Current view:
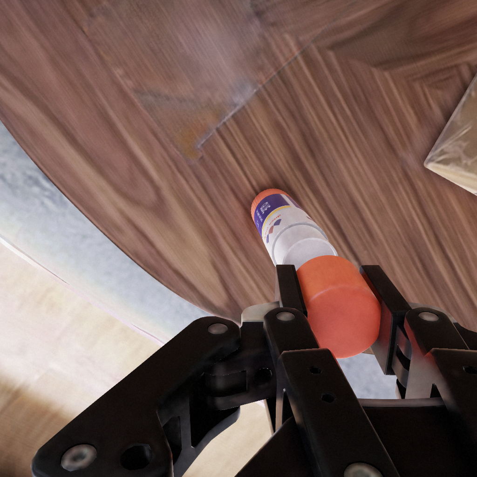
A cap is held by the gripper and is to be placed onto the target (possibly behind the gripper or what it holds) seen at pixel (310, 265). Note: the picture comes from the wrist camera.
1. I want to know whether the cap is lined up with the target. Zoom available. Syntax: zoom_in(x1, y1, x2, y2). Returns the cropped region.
zoom_in(240, 200, 380, 340)
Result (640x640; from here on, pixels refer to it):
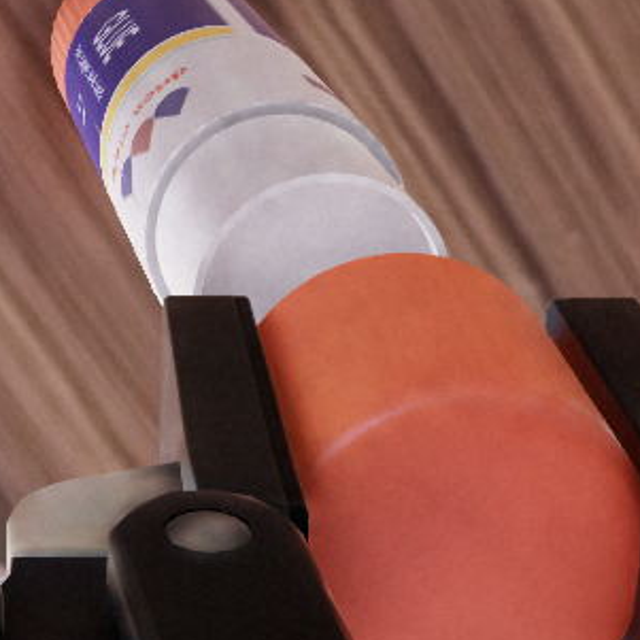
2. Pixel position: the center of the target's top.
[323, 299]
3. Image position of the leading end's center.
[393, 408]
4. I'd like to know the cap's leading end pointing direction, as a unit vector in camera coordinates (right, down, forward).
[-0.01, -0.32, 0.95]
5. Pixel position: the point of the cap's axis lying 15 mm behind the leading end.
[433, 494]
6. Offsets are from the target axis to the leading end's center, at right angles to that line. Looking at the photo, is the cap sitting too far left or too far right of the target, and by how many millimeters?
Too far right, 0.6 mm
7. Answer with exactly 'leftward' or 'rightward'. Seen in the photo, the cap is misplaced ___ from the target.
rightward
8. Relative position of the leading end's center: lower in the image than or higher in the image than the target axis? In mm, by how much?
1.4 mm lower
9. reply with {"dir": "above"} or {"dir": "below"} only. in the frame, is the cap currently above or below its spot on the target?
{"dir": "below"}
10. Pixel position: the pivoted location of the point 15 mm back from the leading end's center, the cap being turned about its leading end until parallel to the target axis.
[449, 489]
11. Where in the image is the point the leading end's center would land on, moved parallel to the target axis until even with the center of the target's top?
[329, 314]
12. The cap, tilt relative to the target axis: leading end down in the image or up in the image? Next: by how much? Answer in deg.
1.4° up
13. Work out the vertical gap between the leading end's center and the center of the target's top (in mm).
21.1
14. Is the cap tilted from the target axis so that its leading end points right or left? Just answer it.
right
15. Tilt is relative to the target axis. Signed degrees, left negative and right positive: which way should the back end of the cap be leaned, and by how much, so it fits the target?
+4.4°
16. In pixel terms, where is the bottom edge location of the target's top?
[316, 422]
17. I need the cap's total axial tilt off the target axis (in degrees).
4.6
